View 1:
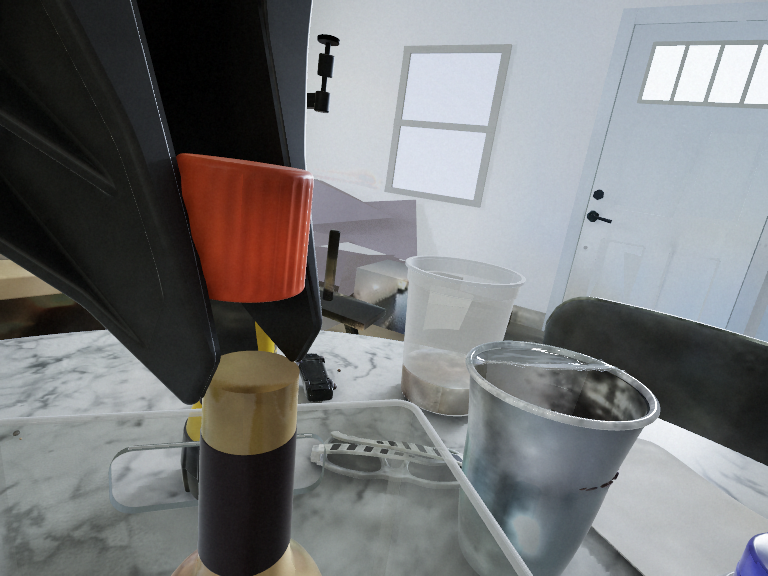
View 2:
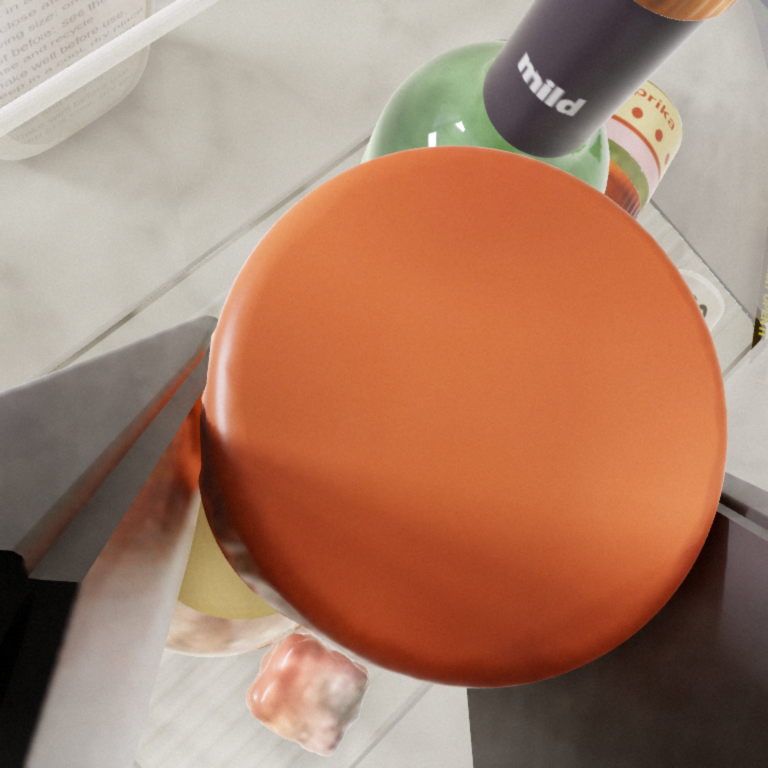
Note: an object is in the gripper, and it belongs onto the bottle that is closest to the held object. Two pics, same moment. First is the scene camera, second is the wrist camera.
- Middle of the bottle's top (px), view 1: (252, 369)
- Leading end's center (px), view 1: (241, 281)
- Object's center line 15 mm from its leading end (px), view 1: (245, 202)
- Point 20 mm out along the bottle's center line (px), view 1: (257, 283)
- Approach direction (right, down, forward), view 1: [-0.13, 0.96, 0.26]
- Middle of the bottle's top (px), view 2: (246, 503)
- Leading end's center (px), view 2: (377, 456)
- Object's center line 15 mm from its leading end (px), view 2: (445, 419)
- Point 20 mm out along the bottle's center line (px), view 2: (263, 492)
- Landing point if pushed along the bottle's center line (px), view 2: (327, 478)
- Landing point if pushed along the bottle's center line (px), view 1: (237, 386)

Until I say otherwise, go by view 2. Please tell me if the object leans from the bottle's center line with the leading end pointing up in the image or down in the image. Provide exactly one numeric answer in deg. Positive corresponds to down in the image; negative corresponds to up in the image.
+1

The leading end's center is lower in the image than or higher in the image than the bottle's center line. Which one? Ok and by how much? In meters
0.0024 m higher

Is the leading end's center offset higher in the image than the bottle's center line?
Yes

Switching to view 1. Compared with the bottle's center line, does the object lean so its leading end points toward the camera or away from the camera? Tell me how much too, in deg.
1 deg away

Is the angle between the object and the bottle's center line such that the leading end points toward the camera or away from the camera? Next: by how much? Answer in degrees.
1 deg away
